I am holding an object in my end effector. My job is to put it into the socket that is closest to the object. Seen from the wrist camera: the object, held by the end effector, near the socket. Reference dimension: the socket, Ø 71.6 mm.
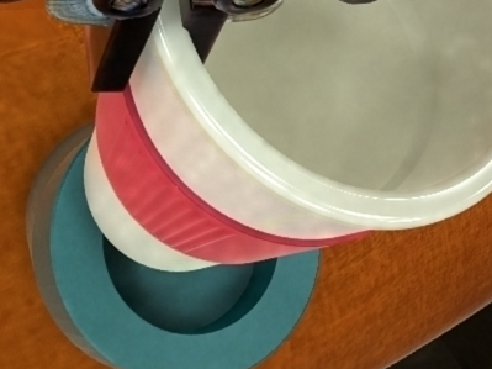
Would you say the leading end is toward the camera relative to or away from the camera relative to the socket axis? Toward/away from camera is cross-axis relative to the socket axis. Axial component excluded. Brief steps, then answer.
Leading end at (174, 179), socket at (194, 239)
Gap along the axis ≈ 6.6 mm
Pushed straight in, it lands at (169, 181)
Its miss has a component of 8.2 px toward the camera
Scale that way ≈ 2.48 px/mm
Offset = 8.2 / 2.48 = 3.3 mm
Answer: Toward
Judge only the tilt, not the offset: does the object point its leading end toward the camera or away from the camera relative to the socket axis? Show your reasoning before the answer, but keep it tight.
Leading end at (174, 179)
50 mm back along its center line: (212, 142)
If it were straight, that would be at (226, 157)
The difference has a component of 7.7 px toward the camera
At about 2.91 px/mm, that's 7.7 / 2.91 = 2.6 mm
Its rear end leans asin(2.6 / 50) = 3° that way, so its leading end points away from the camera
Answer: Away
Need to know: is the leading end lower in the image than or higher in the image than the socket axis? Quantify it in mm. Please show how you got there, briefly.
Leading end at (174, 179), socket at (194, 239)
Gap along the axis ≈ 6.6 mm
Pushed straight in, it lands at (169, 181)
Its miss has a component of 62.8 px up in the image
Scale that way ≈ 2.66 px/mm
Offset = 62.8 / 2.66 = 23.6 mm
Answer: 23.6 mm higher
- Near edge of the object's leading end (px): (87, 204)
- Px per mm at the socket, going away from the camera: 2.5
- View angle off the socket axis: 21°
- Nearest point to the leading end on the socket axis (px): (200, 238)
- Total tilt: 7°
